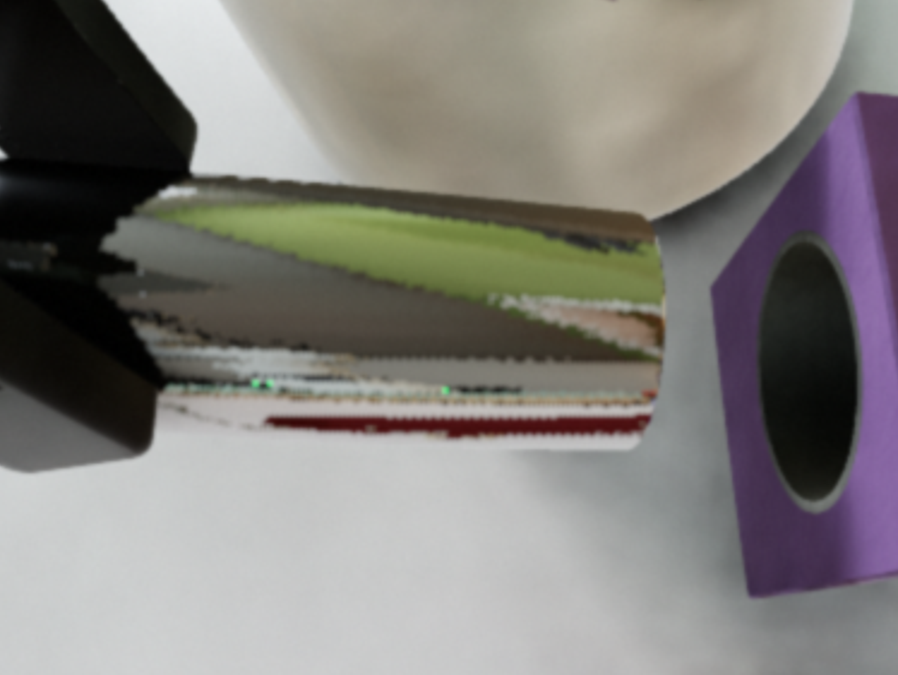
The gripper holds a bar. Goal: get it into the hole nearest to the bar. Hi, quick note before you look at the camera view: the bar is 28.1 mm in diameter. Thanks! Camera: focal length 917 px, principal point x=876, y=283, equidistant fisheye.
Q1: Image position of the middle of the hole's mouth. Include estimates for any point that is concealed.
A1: x=802, y=371
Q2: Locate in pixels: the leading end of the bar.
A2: x=629, y=331
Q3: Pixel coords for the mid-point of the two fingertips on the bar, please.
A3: x=107, y=295
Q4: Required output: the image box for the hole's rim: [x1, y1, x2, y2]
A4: [760, 242, 857, 500]
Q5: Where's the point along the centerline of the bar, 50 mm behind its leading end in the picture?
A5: x=204, y=304
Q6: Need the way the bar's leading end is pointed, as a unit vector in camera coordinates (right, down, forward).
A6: [0.85, 0.07, 0.53]
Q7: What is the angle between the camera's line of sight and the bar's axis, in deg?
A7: 74 degrees
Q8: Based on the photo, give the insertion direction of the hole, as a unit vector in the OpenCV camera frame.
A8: [0.90, 0.00, 0.44]
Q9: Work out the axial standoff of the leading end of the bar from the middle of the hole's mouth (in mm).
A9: 20.9 mm
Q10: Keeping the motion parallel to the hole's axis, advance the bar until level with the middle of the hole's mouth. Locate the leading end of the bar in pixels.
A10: x=792, y=328
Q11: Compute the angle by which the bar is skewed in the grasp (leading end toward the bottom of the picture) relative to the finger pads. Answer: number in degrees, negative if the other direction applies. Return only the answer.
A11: 0
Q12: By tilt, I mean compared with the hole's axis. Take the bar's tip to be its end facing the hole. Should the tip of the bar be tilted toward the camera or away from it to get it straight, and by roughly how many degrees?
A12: Toward the camera, 6°
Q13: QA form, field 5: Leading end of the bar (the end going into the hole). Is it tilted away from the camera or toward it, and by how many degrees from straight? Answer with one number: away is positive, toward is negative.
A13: 6°
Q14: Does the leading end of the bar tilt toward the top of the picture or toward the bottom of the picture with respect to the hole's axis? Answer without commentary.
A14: Down
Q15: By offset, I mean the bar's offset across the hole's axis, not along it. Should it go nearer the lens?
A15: Yes
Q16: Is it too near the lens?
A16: No
